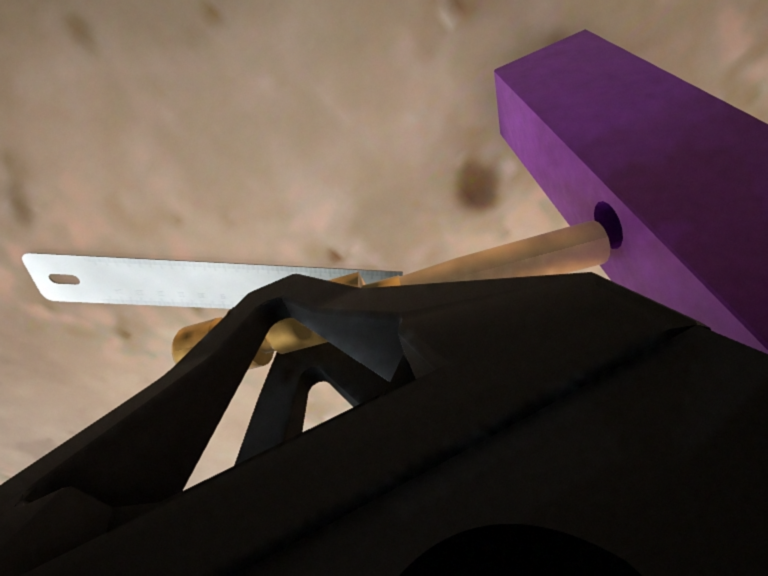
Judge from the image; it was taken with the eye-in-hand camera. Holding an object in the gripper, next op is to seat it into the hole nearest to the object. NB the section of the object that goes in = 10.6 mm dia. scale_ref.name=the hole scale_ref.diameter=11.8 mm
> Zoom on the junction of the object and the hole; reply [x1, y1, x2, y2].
[450, 130, 730, 410]
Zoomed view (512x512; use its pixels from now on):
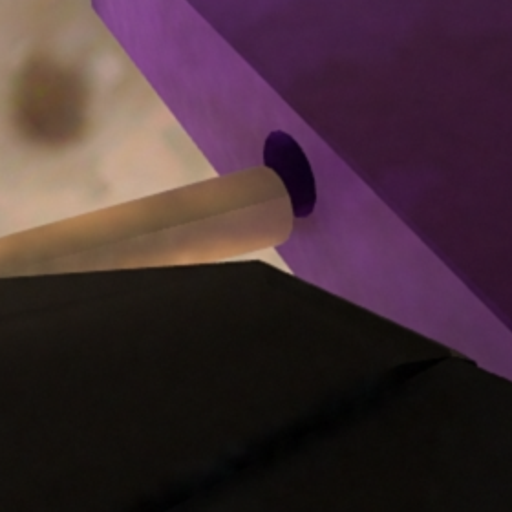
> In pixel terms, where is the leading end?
[267, 205]
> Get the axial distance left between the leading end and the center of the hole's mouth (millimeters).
3 mm
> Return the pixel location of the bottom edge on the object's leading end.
[279, 244]
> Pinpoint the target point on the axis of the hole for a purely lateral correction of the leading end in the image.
[260, 183]
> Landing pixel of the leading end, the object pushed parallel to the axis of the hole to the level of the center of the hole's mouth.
[294, 196]
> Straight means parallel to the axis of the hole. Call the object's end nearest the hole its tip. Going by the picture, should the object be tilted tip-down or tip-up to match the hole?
tip-up
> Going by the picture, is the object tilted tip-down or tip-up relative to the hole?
tip-down
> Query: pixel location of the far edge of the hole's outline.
[268, 182]
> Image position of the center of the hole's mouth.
[288, 174]
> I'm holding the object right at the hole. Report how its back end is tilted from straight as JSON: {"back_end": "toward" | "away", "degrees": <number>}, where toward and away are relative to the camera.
{"back_end": "toward", "degrees": 5}
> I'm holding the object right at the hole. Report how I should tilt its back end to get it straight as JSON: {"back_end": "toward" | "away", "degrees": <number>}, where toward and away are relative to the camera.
{"back_end": "away", "degrees": 5}
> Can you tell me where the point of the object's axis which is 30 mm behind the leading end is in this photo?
[40, 266]
